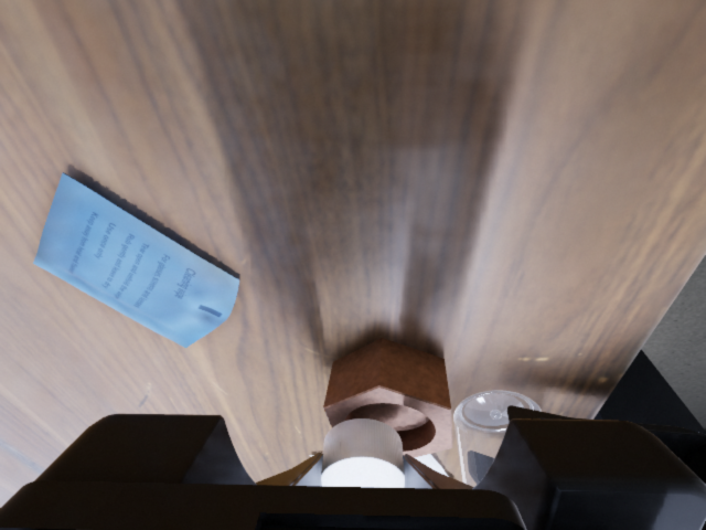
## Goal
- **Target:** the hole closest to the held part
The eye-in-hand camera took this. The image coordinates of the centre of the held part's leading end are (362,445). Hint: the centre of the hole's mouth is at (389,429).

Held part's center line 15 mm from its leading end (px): (362,478)
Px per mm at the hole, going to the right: 2.1
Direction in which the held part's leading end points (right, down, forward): [0.03, -0.43, 0.90]
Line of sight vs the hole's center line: 62 degrees
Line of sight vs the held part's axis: 55 degrees
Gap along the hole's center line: 6 mm
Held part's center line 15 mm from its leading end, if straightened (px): (359,481)
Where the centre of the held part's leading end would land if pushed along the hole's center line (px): (363,432)
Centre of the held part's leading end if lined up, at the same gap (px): (388,442)
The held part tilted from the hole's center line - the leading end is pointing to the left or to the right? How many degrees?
Left, 6 degrees
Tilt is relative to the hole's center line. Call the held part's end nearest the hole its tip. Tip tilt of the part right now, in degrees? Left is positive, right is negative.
+6°
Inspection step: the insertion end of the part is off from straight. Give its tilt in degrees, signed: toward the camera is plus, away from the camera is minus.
-10°
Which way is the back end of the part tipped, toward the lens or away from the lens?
Toward the lens
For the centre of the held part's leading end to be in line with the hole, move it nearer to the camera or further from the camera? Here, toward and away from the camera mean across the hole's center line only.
Nearer
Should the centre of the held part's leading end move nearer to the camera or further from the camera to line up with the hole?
Nearer
